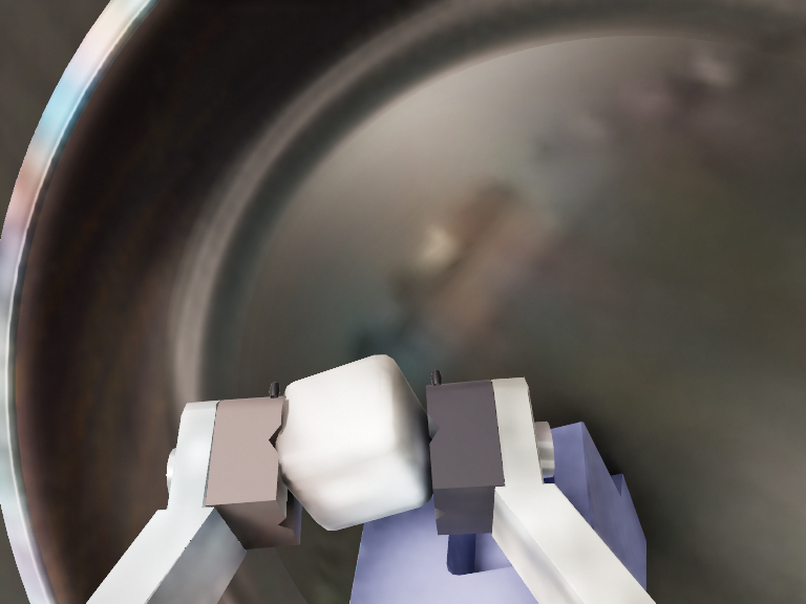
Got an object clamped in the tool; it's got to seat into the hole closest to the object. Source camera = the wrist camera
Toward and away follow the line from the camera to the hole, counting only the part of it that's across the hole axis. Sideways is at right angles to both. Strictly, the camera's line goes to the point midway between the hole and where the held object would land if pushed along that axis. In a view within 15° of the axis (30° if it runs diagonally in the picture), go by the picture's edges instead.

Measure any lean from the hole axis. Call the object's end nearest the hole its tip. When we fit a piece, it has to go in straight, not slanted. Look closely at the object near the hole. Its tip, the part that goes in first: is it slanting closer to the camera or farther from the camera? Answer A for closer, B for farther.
B
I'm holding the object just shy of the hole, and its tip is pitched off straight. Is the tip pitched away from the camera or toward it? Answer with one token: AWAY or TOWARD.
AWAY
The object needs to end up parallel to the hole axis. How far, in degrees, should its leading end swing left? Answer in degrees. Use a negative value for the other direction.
-2
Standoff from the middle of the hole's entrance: 19.9 mm
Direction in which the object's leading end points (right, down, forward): [0.39, 0.71, 0.58]
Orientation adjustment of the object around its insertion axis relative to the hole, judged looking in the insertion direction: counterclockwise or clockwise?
clockwise
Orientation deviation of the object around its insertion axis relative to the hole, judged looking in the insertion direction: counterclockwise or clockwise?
counterclockwise
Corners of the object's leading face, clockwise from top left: [333, 451], [432, 421], [438, 508], [327, 539]
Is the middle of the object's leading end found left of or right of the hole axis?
Left
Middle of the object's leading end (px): [382, 477]
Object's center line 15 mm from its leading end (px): [339, 417]
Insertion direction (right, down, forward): [0.45, 0.73, 0.52]
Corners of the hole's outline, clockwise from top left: [452, 483], [553, 460], [558, 558], [445, 578]
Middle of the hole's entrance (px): [501, 517]
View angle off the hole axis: 42°
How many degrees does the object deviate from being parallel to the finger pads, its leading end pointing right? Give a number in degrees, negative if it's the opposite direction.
+19
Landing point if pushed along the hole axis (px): [436, 549]
